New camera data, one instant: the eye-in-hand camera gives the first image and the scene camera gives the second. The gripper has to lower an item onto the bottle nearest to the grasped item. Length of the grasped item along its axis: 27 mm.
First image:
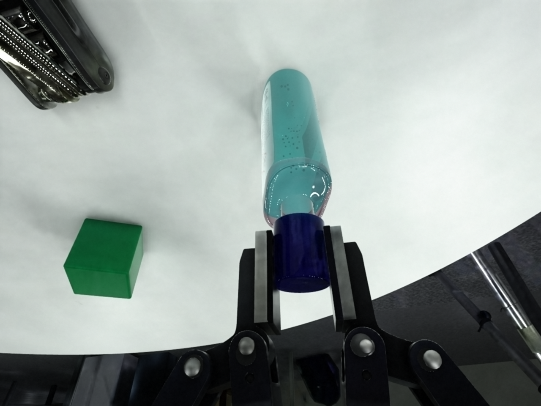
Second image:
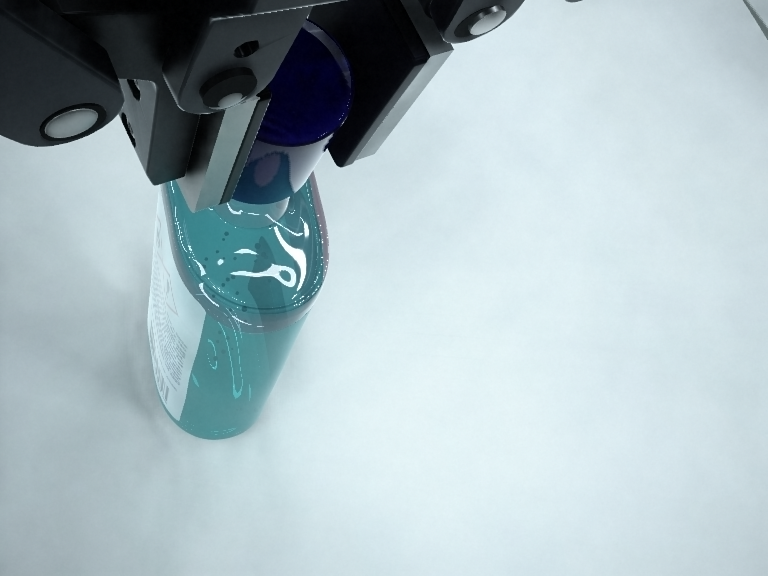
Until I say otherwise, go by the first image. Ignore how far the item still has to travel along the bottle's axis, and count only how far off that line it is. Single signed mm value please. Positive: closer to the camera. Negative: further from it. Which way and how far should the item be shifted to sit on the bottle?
-2.3

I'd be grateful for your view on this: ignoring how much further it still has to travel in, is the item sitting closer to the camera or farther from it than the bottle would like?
closer

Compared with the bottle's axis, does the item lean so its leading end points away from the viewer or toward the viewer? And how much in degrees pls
11° toward

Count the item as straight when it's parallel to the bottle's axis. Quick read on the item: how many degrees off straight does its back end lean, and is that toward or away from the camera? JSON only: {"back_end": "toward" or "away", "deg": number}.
{"back_end": "away", "deg": 11}

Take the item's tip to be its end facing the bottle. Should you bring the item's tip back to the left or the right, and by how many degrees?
The left, 3°

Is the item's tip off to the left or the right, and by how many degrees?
The right, 3°
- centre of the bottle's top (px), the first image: (296, 206)
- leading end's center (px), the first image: (298, 224)
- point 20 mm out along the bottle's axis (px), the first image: (300, 242)
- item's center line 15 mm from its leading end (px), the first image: (300, 257)
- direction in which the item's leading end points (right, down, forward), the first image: [0.01, -0.86, 0.51]
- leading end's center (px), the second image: (254, 147)
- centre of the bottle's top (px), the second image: (249, 195)
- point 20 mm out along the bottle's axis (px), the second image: (264, 133)
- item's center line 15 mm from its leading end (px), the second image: (269, 110)
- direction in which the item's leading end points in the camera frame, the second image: [-0.31, 0.26, 0.92]
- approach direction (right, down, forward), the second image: [-0.27, 0.44, 0.86]
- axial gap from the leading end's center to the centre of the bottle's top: 12.4 mm
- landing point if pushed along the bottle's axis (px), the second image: (245, 185)
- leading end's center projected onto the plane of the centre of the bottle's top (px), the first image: (296, 203)
